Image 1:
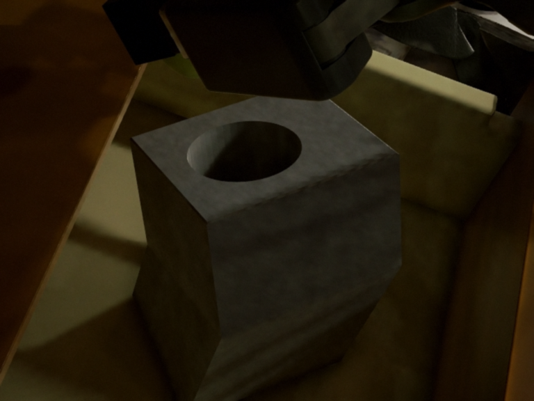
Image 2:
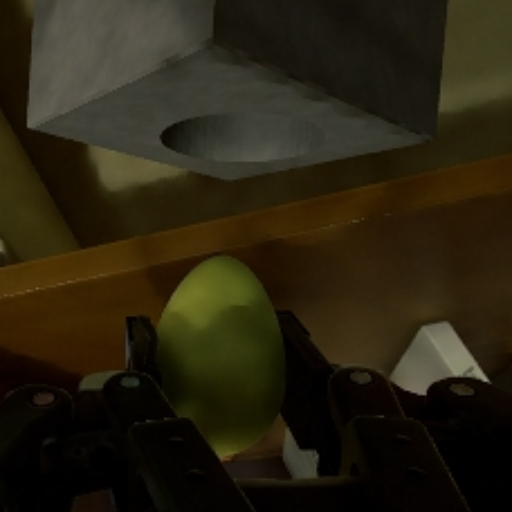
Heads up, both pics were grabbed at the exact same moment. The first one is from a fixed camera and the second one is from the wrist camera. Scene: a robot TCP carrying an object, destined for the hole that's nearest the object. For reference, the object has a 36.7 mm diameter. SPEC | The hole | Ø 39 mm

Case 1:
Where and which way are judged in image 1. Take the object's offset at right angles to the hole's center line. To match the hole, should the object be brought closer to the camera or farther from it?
Closer

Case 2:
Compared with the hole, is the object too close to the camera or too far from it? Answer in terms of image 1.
Too far

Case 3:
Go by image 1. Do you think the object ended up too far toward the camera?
No

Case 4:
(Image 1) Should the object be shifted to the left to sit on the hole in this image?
No

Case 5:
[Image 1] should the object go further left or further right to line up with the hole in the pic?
further right
